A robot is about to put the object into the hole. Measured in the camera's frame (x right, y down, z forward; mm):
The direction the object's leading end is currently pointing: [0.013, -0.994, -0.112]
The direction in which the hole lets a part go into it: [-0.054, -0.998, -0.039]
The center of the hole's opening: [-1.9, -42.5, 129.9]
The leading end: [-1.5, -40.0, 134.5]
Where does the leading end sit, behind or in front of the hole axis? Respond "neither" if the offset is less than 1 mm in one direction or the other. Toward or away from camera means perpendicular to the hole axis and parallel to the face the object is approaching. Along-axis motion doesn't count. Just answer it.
behind

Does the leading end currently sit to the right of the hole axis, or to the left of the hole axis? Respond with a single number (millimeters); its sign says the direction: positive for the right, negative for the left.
0.2

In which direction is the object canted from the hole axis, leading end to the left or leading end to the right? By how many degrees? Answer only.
4° right

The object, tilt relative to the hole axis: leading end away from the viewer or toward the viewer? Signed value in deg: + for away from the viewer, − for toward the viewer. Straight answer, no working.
-4
